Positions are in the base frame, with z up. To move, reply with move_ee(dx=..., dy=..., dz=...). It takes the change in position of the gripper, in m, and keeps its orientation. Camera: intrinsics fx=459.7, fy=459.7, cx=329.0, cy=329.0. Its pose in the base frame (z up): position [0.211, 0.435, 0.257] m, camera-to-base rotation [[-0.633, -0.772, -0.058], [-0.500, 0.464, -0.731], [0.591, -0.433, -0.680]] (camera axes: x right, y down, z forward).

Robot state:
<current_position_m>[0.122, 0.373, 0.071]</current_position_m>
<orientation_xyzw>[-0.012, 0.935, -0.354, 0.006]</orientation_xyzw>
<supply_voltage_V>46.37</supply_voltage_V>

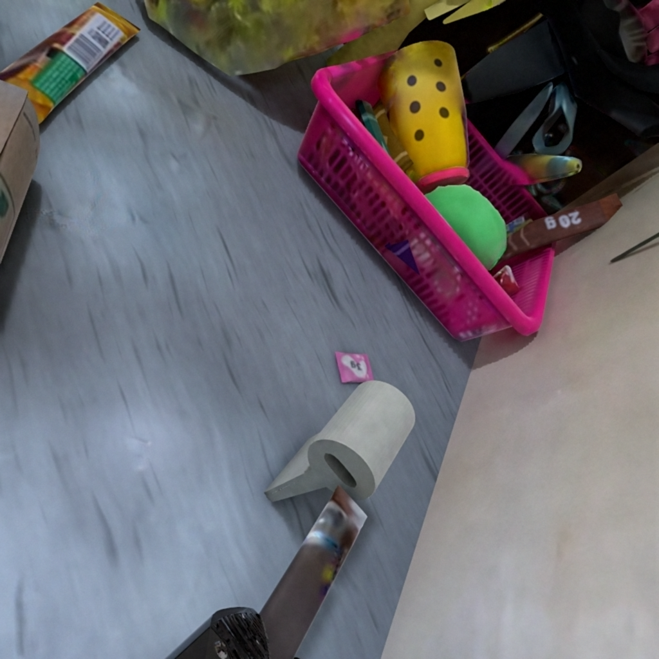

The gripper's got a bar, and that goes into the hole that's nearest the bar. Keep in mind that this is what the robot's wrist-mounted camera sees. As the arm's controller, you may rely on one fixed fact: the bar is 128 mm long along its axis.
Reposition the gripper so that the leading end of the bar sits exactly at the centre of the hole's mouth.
move_ee(dx=0.016, dy=-0.003, dz=0.003)
